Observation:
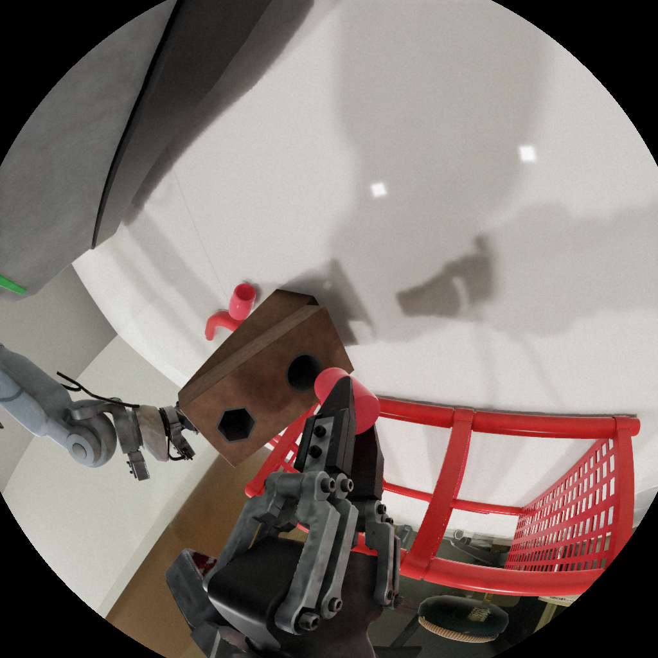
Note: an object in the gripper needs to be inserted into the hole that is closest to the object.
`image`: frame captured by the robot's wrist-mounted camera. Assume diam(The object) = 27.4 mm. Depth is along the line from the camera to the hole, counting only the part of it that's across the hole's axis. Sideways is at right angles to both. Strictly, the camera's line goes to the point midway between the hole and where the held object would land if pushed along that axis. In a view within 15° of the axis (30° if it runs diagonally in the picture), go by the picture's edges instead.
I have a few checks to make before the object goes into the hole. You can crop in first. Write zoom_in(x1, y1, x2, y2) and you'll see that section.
zoom_in(260, 310, 400, 450)
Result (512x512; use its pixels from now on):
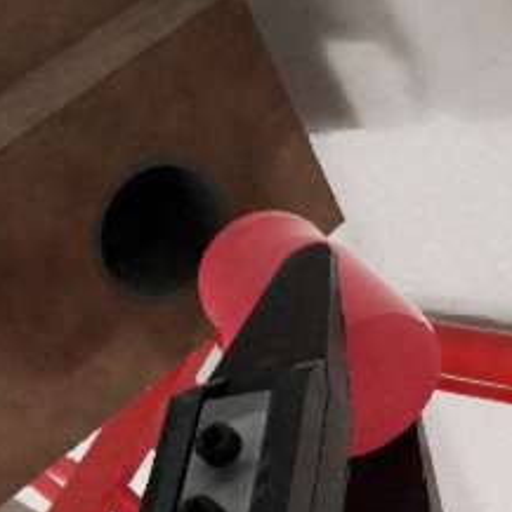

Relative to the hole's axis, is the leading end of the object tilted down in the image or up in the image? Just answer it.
Up

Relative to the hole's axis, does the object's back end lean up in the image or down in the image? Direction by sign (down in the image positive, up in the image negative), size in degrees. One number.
+14

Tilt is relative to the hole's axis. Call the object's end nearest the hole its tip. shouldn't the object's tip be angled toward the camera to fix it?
yes

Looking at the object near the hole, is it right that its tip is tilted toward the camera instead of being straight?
No
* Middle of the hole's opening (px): [161, 231]
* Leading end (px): [259, 269]
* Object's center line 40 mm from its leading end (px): [365, 387]
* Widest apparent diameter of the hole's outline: 136 px
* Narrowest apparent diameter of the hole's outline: 114 px
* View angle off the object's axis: 36 deg
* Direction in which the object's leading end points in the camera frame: [-0.38, -0.26, 0.88]
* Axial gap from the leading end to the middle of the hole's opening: 34.2 mm
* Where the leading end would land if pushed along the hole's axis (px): [166, 224]
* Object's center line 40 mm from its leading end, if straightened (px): [413, 340]
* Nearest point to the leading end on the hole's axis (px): [254, 278]
